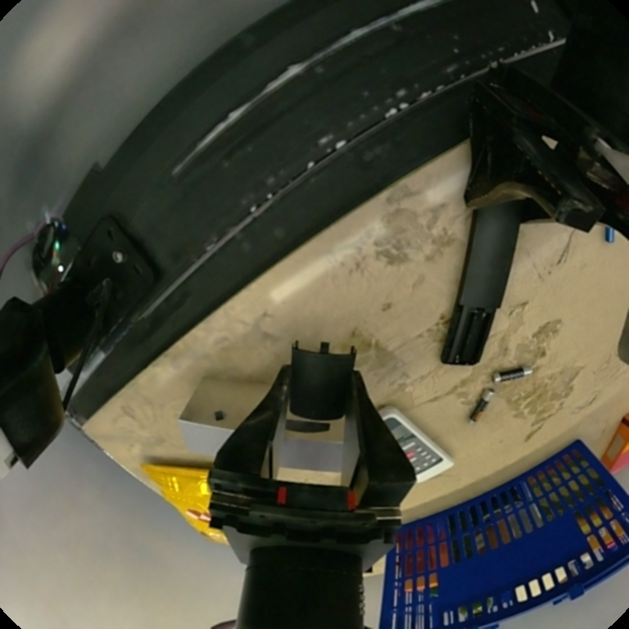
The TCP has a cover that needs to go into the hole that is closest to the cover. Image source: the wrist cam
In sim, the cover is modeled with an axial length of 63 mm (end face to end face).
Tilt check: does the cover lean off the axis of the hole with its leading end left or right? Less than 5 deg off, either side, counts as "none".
none
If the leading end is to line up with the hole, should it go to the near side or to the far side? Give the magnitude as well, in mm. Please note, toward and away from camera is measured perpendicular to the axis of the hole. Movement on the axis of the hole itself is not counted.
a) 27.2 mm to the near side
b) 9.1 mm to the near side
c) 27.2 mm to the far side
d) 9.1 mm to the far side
d
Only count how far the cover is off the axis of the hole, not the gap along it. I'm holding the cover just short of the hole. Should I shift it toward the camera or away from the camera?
I should shift it away from the camera.
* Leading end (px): [316, 417]
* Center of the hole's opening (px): [302, 426]
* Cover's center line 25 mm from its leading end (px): [319, 390]
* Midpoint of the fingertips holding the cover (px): [320, 382]
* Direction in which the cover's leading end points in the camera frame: [-0.08, 0.89, 0.45]
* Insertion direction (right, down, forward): [-0.06, 0.90, 0.43]
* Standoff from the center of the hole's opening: 20.4 mm
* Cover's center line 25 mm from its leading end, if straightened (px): [318, 390]
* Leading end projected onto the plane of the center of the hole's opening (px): [314, 436]
